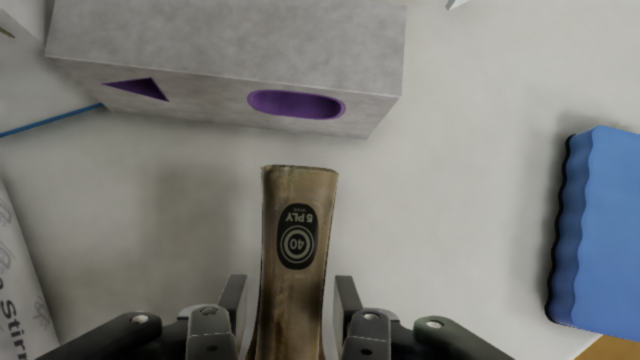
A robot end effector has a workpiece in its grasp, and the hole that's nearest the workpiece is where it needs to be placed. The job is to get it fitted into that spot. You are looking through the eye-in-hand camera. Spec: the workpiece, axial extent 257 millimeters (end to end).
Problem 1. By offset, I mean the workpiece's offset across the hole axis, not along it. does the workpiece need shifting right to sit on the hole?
no
